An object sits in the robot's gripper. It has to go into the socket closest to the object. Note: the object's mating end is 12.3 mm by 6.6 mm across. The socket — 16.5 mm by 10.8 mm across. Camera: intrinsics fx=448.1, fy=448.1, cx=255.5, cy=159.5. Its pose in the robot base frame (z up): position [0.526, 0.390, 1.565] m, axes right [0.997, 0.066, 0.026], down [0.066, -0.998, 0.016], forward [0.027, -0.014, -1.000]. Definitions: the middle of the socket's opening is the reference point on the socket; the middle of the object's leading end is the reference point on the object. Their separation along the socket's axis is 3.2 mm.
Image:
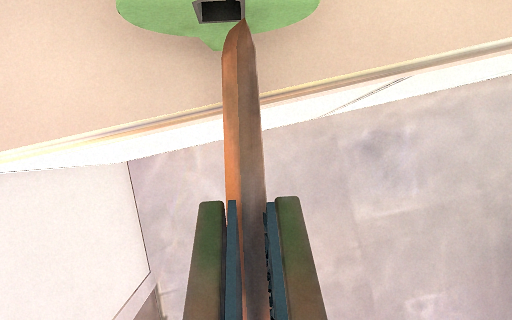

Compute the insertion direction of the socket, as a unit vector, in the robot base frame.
[-0.12, 0.99, 0.00]
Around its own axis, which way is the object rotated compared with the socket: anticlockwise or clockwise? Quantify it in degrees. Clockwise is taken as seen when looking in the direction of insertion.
23° clockwise
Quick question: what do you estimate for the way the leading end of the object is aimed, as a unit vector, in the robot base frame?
[-0.12, 0.99, -0.04]
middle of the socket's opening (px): [220, 11]
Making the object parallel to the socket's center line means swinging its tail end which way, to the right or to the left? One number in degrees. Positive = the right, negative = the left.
0
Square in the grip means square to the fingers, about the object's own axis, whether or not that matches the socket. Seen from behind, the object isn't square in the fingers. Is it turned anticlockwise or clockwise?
clockwise
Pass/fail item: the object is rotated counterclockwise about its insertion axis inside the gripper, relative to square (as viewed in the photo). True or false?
False
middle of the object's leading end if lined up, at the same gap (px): [220, 24]
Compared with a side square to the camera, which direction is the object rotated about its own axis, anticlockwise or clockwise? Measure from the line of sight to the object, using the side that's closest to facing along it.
clockwise
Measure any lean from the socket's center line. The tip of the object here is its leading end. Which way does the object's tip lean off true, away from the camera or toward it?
Away
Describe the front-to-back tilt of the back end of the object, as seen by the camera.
Leaning toward the camera
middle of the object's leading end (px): [236, 23]
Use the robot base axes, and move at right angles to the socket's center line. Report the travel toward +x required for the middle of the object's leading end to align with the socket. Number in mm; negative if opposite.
-4
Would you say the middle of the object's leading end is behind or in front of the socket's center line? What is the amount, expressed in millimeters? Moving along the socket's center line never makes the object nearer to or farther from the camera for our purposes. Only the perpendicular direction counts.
0 mm
